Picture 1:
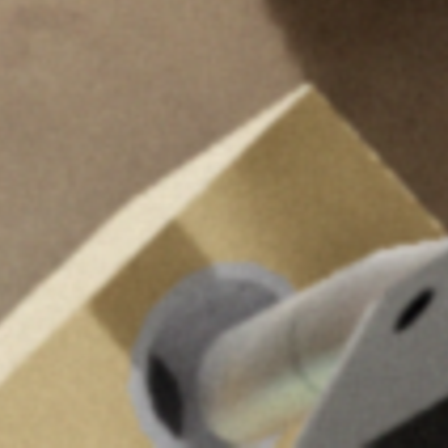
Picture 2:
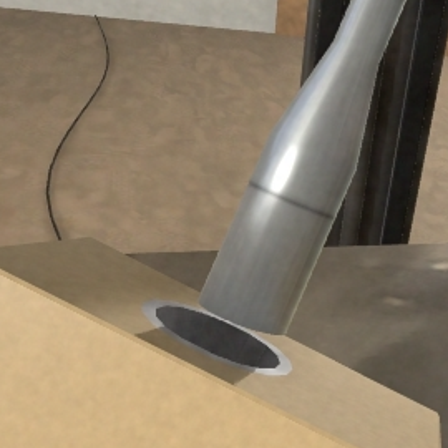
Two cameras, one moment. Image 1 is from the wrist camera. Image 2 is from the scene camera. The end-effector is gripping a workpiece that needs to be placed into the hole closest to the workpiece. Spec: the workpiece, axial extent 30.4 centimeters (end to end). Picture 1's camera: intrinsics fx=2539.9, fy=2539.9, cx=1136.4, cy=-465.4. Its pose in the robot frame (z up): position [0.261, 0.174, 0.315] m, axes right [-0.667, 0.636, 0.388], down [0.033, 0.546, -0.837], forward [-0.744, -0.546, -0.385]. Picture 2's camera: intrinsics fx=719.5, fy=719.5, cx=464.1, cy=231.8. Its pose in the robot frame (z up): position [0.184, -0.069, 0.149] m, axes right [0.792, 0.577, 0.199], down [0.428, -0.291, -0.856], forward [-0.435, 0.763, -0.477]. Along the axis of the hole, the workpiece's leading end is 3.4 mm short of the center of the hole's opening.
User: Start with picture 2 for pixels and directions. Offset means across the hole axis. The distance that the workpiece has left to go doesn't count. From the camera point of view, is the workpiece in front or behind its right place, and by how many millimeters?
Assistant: Behind, 3 mm
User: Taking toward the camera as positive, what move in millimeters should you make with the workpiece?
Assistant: 3 mm
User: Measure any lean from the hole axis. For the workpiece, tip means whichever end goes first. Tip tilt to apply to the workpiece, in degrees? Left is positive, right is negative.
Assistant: +5.8°
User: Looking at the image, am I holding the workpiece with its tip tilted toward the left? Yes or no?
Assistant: No
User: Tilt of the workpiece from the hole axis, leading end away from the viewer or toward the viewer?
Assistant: toward
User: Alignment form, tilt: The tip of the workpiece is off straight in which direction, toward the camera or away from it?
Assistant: The tip is off straight by 3.3° toward the camera.
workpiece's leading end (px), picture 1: (248,383)
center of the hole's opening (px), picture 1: (225,362)
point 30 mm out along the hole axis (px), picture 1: (342,299)
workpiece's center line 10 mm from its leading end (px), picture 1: (295,359)
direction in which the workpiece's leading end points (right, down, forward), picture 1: [-0.73, 0.46, 0.52]
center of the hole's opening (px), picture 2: (219,336)
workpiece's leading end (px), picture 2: (242,318)
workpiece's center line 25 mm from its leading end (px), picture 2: (298,177)
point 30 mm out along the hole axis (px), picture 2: (306,171)
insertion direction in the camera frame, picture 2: [-0.47, 0.88, 0.02]
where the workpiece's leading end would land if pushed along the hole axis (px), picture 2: (232,336)
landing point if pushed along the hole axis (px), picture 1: (236,390)
